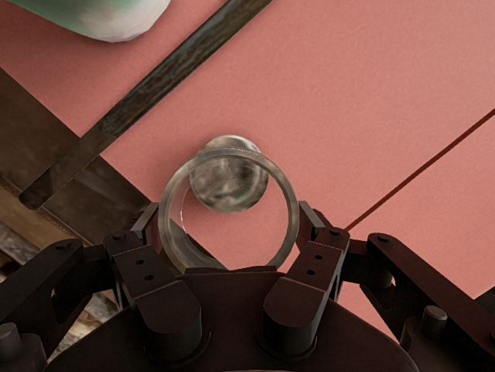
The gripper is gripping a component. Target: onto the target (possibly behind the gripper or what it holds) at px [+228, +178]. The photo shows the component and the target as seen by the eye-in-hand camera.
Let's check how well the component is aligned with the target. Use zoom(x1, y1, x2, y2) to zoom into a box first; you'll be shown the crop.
zoom(90, 110, 340, 360)
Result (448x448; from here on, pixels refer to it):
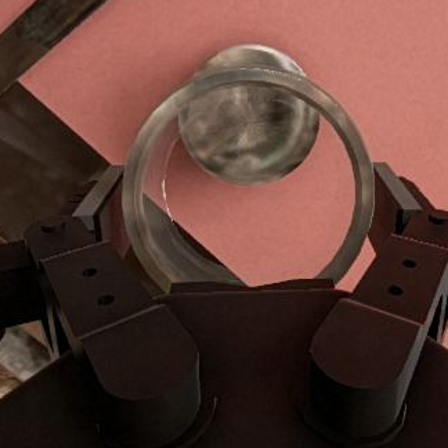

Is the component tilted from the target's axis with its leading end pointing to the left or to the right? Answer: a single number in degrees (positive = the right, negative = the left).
+0.8

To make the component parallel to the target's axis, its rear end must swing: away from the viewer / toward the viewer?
away

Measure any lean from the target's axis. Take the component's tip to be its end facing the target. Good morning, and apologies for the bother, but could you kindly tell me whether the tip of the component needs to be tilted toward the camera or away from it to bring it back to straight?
Toward

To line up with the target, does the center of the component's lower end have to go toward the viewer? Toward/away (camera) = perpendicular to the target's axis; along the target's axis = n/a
yes

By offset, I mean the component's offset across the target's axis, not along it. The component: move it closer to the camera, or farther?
Closer

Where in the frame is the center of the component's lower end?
(252, 183)

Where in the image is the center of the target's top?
(248, 122)

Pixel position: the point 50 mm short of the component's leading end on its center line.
(250, 190)

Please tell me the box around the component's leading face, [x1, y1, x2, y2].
[160, 93, 341, 275]

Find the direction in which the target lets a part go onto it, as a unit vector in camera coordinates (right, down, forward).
[-0.05, -0.30, 0.95]

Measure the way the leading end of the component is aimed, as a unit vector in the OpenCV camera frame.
[-0.06, 0.06, 1.00]

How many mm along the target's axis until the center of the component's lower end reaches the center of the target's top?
45.8 mm

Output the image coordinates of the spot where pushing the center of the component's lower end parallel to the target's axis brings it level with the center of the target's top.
(252, 145)

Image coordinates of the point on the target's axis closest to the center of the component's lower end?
(247, 155)

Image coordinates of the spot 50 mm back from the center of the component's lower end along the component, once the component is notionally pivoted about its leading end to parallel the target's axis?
(250, 252)
